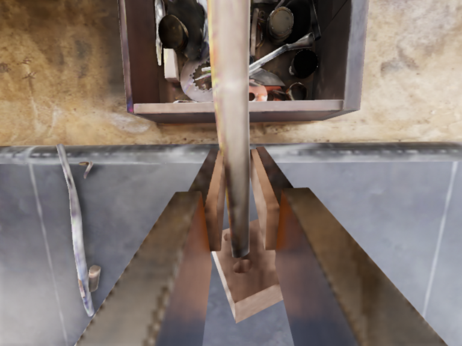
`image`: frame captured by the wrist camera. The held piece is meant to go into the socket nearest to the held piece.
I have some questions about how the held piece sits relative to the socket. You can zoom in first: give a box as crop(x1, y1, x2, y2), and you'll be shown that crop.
crop(180, 190, 280, 290)
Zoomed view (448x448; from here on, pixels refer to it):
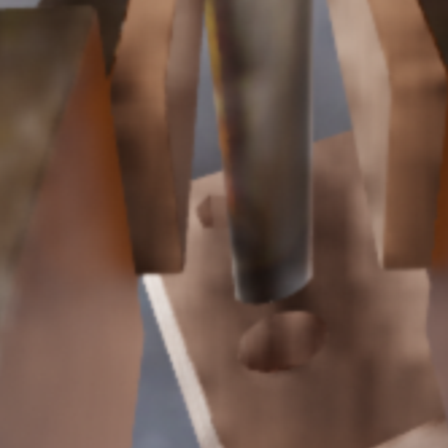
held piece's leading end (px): [273, 290]
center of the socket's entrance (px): [282, 340]
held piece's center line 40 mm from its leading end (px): [265, 35]
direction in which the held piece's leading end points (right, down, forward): [0.05, 0.92, 0.39]
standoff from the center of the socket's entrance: 10 mm
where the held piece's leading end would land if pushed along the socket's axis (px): [275, 340]
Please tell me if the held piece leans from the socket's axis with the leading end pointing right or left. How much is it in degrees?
0 degrees
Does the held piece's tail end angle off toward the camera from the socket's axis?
no
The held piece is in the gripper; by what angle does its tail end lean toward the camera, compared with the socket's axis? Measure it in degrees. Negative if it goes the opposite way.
-3
